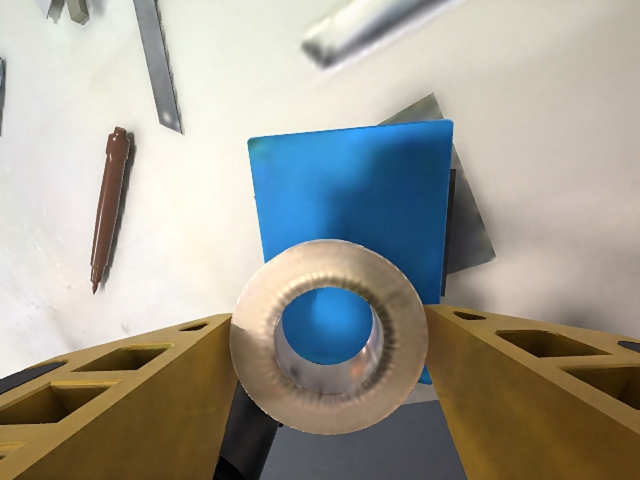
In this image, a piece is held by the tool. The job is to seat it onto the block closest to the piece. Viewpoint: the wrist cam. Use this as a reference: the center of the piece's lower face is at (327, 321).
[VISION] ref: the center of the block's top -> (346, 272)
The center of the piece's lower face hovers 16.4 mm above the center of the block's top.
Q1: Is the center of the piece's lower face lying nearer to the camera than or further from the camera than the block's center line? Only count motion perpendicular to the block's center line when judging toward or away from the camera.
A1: further

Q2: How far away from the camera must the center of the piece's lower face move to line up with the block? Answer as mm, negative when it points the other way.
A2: -10.9

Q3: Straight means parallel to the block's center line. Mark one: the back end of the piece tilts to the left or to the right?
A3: right

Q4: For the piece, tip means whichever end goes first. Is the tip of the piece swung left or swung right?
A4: It's swung left.

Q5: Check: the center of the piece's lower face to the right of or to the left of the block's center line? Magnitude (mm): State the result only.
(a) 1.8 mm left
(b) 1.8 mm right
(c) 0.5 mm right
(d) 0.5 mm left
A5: a

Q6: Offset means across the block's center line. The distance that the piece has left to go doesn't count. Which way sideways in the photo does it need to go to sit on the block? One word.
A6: right

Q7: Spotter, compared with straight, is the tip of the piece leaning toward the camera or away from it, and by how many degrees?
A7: Away from the camera, 17°

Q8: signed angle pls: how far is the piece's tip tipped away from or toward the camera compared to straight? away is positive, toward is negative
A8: +17°

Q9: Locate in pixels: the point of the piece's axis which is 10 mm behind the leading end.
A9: (328, 336)

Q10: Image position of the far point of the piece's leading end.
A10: (309, 398)

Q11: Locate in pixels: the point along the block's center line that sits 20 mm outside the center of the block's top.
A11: (339, 301)

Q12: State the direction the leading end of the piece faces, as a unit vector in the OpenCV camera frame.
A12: [0.00, -0.06, 1.00]

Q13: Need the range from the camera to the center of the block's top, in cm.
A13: 8.6 cm

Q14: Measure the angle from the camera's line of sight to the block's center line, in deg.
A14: 26

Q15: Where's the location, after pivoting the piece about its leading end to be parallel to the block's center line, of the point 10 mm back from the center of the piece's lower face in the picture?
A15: (320, 343)

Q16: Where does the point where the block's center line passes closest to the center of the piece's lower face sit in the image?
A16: (340, 294)

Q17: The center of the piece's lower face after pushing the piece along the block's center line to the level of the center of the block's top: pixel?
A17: (335, 295)
